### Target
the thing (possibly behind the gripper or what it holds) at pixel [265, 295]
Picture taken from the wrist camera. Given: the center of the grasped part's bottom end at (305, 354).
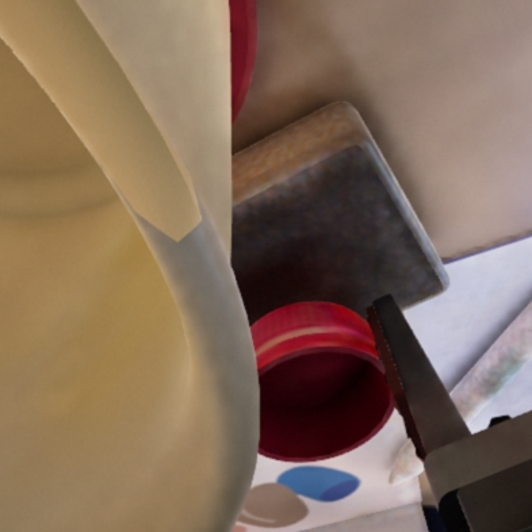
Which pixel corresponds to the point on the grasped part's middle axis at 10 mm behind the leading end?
(311, 384)
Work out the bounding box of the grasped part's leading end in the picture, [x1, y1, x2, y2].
[234, 298, 374, 404]
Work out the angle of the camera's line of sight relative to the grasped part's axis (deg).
47
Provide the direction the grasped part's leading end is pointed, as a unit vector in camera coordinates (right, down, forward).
[-0.14, -0.44, 0.89]
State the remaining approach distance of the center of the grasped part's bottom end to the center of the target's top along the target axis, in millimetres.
9 mm
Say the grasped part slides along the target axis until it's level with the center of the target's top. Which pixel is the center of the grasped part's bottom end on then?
(301, 328)
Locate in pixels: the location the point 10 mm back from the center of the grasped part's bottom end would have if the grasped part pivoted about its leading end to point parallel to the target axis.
(310, 388)
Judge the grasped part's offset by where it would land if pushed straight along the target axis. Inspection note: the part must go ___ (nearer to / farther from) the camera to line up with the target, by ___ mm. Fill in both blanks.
Nearer to, 16 mm
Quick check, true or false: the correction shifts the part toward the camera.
True
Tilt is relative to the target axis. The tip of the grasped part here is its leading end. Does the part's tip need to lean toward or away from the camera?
It needs to lean toward the camera.
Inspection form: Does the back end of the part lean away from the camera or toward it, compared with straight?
The back end leans 9° toward the camera.
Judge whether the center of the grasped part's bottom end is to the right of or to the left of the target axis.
Right
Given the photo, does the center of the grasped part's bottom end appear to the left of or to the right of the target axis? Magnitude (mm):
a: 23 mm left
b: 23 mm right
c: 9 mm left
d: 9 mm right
d
